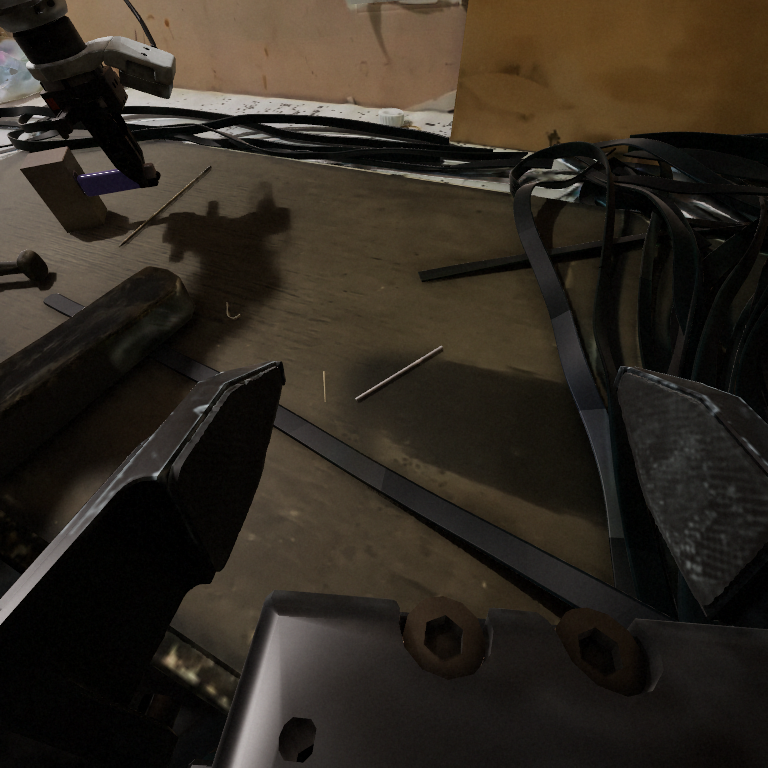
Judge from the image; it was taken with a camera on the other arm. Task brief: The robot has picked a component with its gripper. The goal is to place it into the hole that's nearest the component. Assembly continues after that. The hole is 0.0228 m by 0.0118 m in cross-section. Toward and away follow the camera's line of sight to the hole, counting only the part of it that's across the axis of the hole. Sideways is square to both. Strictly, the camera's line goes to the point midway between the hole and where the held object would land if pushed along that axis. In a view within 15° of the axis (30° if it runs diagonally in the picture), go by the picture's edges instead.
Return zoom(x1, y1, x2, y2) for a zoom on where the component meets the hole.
zoom(50, 150, 150, 250)
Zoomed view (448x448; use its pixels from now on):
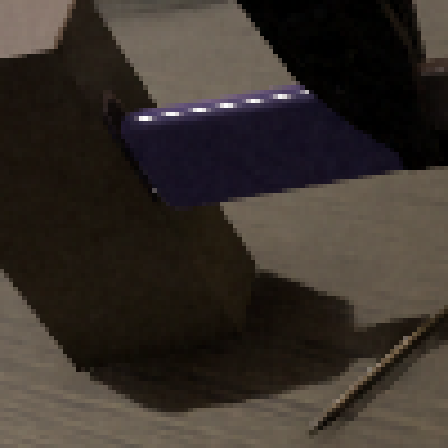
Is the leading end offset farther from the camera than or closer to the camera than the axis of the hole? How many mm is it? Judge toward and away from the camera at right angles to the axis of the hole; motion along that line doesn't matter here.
Hard to tell from this view: somewhere between 13 mm closer and 0 mm. I'd look again from closer, or from another side.
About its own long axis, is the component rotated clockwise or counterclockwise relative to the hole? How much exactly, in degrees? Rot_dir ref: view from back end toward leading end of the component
Clockwise, 2.5°
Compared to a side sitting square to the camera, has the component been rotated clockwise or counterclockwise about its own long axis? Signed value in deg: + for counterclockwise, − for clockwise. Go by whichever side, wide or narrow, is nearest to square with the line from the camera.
18.4
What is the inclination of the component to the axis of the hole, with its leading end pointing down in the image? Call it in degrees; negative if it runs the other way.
-1.3
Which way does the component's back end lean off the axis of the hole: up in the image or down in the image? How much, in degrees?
Down, 1.3°
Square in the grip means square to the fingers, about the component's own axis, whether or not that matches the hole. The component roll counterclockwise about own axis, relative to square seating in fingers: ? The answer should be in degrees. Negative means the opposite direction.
-3.2
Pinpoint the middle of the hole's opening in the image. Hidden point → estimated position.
(138, 148)
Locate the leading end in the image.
(143, 163)
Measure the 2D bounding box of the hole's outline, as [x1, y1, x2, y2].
[106, 98, 168, 197]
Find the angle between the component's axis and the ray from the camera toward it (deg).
67.6°
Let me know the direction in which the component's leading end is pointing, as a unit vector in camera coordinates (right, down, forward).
[-0.97, 0.23, -0.10]
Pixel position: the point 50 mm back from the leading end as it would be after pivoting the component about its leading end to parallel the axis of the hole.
(353, 121)
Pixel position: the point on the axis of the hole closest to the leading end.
(145, 147)
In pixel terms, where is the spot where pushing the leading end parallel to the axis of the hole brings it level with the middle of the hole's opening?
(137, 164)
